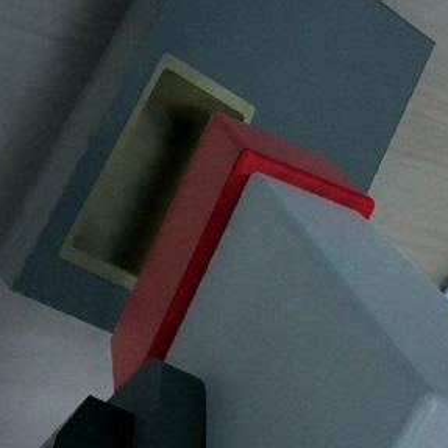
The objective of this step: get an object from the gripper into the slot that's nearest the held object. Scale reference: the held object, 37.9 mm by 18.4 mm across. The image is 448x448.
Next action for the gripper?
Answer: Tilt the object's back end 18.1° toward the top of the picture and 7.0° further from the camera, pivoting on its leading end. Turn it 8.2° clockwise, as seen from its back end. Move the object 11 mm toward the top of the picture and 1 mm further from the camera. Then guide it straight in.

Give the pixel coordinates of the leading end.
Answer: [216, 249]

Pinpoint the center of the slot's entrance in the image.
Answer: [162, 177]

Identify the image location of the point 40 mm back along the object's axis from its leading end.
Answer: [288, 408]

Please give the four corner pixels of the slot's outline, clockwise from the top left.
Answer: [165, 66], [246, 116], [160, 288], [70, 245]

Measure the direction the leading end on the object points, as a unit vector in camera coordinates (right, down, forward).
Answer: [-0.26, -0.32, 0.91]

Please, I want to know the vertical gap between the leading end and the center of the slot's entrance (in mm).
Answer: 38 mm

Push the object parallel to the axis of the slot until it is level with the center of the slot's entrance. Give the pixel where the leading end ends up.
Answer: [148, 230]

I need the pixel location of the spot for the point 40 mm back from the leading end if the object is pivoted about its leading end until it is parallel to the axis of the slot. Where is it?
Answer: [358, 287]

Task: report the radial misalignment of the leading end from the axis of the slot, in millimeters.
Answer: 11 mm

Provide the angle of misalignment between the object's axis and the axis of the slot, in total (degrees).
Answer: 19.4°
